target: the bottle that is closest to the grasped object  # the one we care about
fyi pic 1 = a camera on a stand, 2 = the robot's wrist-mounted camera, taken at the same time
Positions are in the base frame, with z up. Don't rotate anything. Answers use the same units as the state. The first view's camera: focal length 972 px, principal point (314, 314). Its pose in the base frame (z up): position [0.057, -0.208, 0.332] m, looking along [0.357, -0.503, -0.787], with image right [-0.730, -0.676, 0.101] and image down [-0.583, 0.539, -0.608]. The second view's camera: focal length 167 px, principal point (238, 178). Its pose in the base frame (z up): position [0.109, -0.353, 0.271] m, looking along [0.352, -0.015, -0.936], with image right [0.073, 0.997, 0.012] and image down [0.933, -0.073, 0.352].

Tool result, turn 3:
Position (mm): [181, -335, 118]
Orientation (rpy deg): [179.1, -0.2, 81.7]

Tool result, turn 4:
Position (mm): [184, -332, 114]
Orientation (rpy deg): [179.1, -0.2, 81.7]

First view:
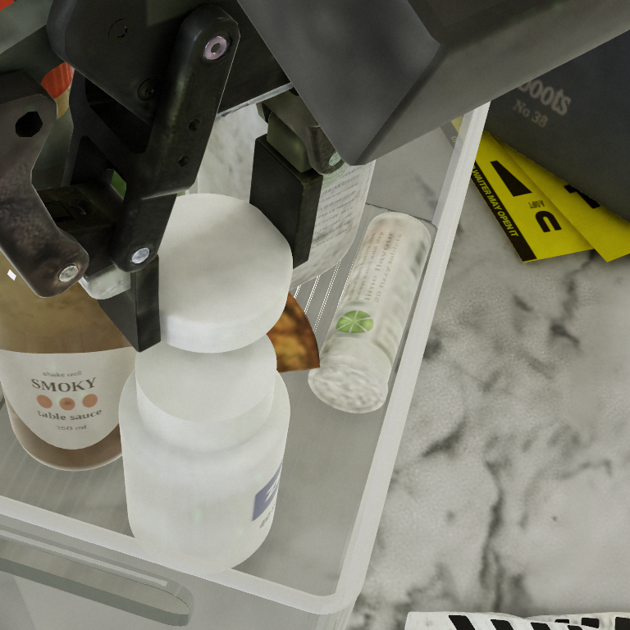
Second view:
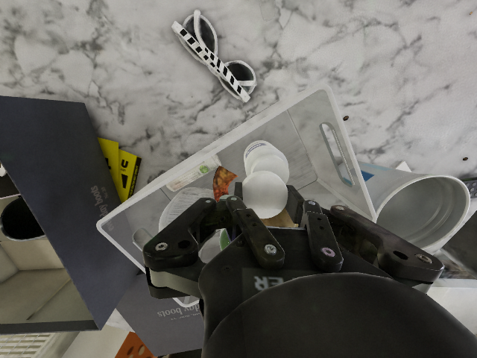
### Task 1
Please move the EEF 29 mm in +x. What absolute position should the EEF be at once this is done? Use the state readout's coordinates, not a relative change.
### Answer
[213, -332, 114]

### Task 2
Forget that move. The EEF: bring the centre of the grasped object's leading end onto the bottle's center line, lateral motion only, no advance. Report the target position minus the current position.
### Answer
[-13, 12, 0]

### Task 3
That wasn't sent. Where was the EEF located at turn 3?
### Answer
[181, -335, 118]

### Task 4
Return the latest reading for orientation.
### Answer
[179.1, -0.2, 81.7]
